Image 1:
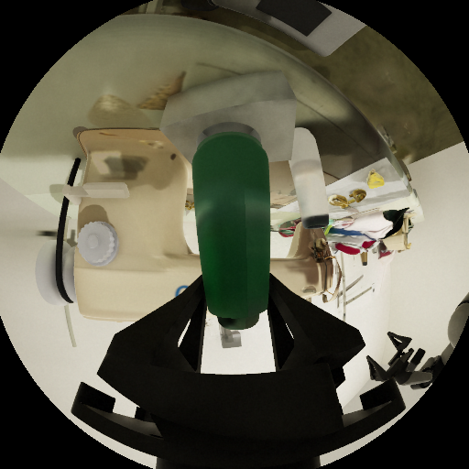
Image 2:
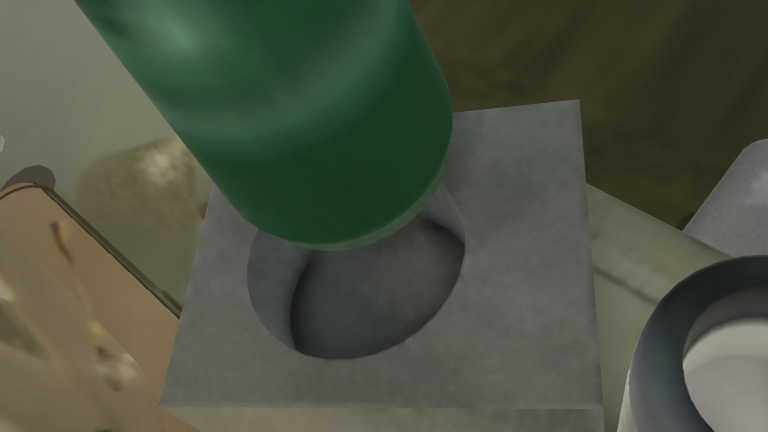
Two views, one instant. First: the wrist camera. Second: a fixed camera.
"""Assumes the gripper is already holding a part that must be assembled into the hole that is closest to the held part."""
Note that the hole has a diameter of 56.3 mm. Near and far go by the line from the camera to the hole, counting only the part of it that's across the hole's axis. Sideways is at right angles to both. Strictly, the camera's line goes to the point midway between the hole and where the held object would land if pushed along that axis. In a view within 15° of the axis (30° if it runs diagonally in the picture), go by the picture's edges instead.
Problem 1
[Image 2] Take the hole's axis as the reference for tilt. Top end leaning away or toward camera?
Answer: toward

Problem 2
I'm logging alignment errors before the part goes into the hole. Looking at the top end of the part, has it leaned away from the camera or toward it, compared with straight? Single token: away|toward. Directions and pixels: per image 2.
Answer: toward

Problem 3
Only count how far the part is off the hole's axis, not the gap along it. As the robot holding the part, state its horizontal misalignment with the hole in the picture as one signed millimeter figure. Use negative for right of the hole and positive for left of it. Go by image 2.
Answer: -10.3 mm

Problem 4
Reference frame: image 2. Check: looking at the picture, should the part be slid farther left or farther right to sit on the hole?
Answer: Farther left

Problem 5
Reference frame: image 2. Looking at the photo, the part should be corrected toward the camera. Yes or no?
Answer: Yes

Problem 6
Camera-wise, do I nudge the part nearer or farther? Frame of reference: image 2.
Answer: nearer

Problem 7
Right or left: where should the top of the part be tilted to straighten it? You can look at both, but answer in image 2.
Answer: right

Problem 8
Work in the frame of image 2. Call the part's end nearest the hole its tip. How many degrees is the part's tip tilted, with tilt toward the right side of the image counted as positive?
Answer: 3°
